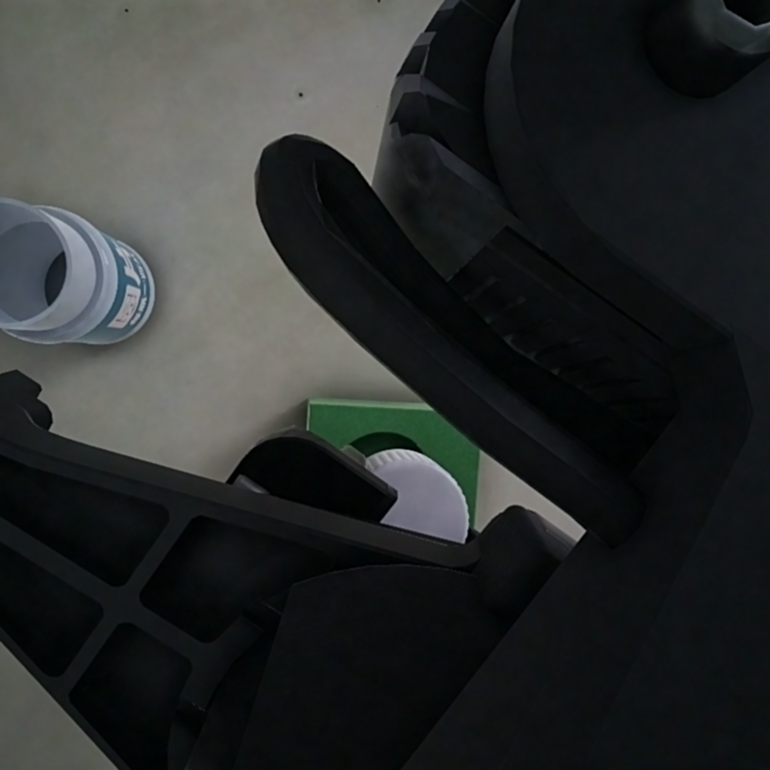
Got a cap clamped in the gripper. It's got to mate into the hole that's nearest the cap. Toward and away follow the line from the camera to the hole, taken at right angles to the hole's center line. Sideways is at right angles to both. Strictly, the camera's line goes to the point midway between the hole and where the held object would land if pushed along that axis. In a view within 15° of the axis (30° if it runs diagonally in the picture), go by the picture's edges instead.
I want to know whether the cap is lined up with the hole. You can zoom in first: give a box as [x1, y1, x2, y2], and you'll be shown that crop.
[240, 360, 500, 620]
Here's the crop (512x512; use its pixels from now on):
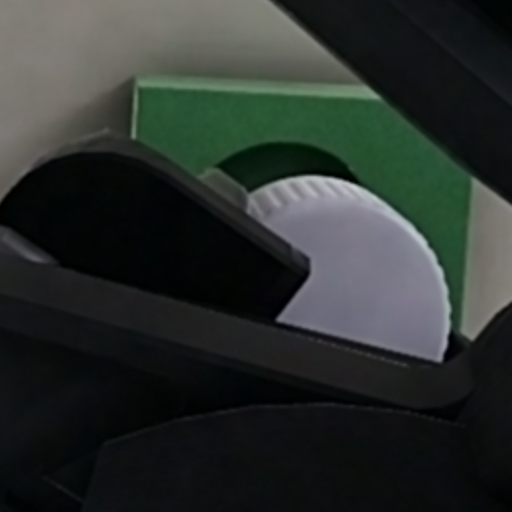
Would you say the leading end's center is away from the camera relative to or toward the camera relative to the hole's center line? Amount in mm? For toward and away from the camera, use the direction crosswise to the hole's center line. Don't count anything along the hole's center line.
away, 0.4 mm
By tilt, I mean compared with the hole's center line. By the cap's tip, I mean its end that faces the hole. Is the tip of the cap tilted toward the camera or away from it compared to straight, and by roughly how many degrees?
Away from the camera, 2°
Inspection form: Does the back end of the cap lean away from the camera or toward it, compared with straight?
The back end leans 2° toward the camera.
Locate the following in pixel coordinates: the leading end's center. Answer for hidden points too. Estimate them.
x=307, y=291
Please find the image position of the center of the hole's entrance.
x=280, y=247
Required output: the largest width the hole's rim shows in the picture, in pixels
214 px
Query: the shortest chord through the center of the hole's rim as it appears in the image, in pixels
204 px
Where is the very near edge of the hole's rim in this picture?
x=225, y=158
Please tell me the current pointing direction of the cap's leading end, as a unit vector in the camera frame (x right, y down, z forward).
[-0.14, -0.03, 0.99]
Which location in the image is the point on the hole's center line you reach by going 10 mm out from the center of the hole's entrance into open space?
x=289, y=261
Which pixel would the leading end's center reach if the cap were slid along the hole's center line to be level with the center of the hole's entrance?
x=281, y=249
